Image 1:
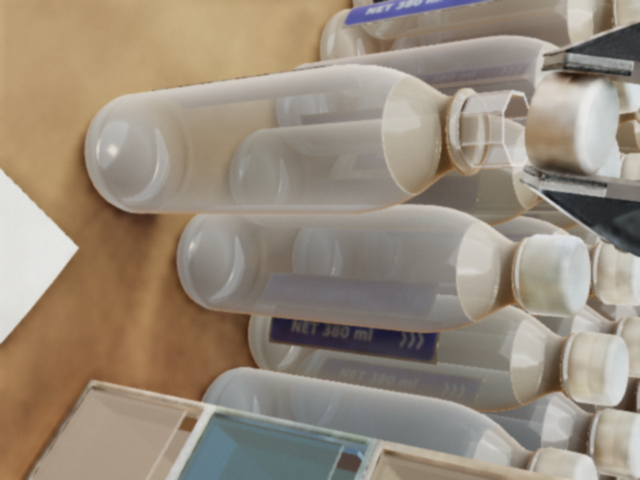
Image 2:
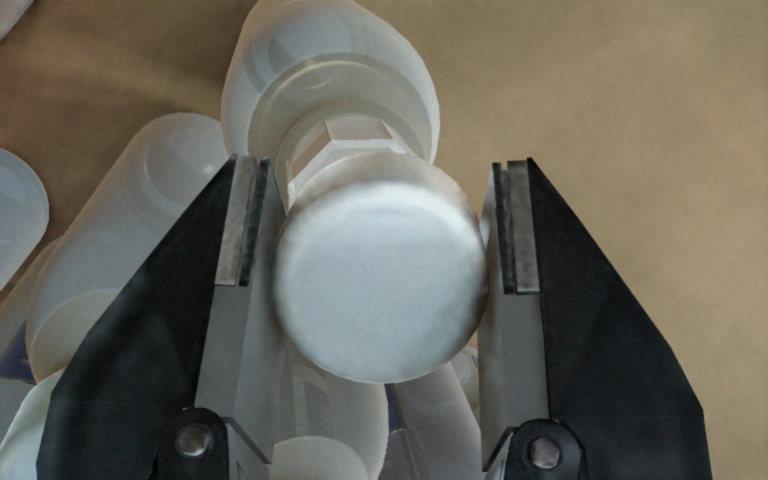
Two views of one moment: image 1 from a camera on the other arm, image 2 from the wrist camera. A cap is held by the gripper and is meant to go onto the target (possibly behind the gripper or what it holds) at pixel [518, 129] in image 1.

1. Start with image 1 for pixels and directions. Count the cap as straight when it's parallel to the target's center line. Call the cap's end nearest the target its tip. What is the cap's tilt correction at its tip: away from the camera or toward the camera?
The tip needs 4° toward the camera.
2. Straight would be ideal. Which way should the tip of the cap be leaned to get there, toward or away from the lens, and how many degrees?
Toward the lens, 4°
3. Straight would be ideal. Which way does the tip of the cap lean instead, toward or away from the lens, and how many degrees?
Away from the lens, 4°
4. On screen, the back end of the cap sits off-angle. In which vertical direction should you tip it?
Up
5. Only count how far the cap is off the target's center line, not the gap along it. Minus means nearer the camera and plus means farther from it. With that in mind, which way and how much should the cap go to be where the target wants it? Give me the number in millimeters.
-3.3 mm
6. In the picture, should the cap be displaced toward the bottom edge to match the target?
Yes
